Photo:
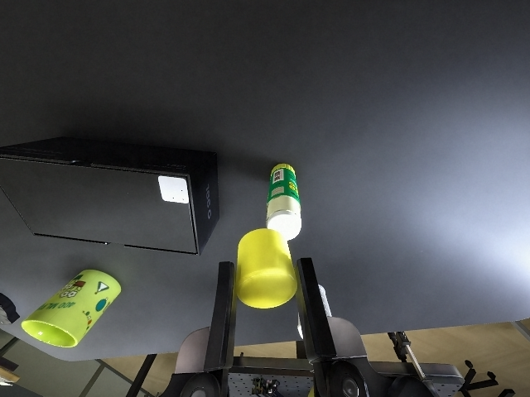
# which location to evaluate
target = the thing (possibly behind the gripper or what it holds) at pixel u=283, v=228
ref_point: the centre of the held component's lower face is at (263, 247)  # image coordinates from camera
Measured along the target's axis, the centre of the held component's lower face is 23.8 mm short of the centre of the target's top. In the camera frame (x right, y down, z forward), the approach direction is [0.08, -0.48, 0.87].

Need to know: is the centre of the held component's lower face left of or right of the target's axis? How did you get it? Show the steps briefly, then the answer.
Leading end at (263, 247), target at (283, 228)
Gap along the axis ≈ 23.8 mm
Pushed straight on, it lands at (266, 224)
Its miss has a component of 17.8 px left
Scale that way ≈ 1.35 px/mm
Offset = 17.8 / 1.35 = 13.2 mm
=> left
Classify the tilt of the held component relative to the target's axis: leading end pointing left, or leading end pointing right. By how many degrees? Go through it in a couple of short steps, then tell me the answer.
Leading end at (263, 247)
20 mm back along its center line: (265, 275)
If it were straight, that would be at (259, 275)
The difference has a component of 5.9 px right
At about 1.89 px/mm, that's 5.9 / 1.89 = 3.1 mm
Its rear end leans asin(3.1 / 20) = 9° that way, so its leading end points left
=> left, 9°
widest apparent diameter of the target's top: 34 px
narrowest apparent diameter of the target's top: 27 px
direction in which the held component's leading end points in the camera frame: [-0.07, -0.49, 0.87]
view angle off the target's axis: 38°
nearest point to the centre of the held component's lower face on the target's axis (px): (283, 252)
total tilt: 9°
